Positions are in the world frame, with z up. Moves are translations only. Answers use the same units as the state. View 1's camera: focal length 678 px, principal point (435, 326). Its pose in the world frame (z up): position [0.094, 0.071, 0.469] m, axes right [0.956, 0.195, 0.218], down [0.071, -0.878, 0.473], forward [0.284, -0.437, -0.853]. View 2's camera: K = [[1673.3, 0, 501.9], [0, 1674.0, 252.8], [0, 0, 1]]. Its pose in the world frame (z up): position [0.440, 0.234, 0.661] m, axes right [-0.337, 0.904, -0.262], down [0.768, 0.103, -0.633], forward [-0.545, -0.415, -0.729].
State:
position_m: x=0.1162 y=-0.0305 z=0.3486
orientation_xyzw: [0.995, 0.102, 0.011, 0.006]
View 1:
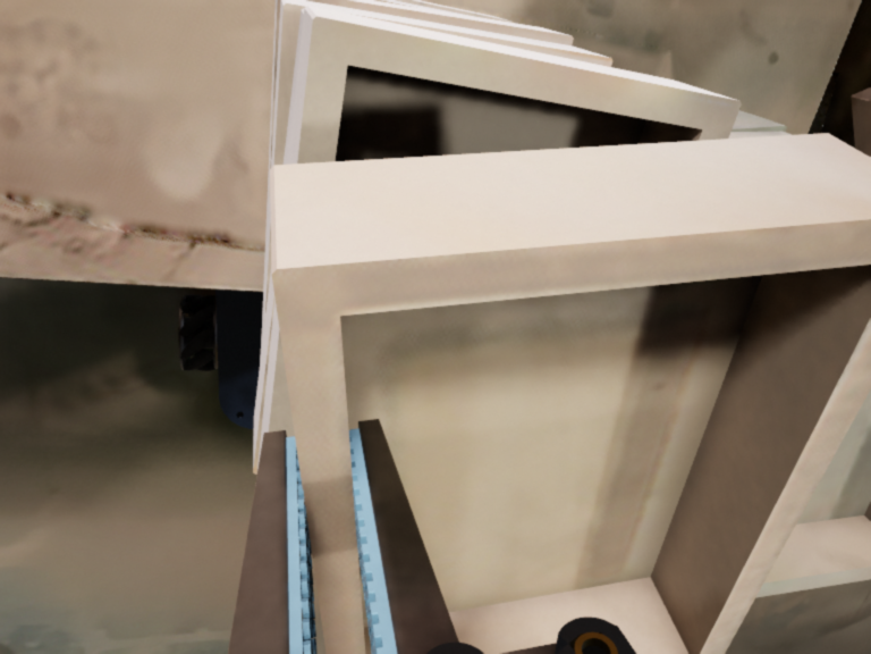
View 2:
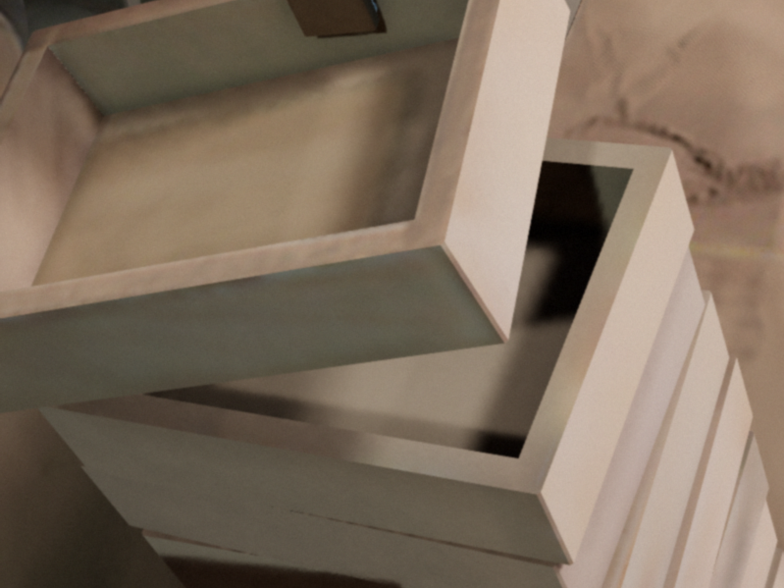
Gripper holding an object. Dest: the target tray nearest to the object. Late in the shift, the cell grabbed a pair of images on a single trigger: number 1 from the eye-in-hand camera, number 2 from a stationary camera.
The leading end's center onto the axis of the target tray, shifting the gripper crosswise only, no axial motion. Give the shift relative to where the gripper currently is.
x=-0.0069 y=0.0097 z=0.0000

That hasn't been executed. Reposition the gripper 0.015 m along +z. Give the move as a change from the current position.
x=0.0000 y=0.0000 z=0.0150

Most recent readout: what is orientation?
[0.995, 0.102, 0.011, 0.006]
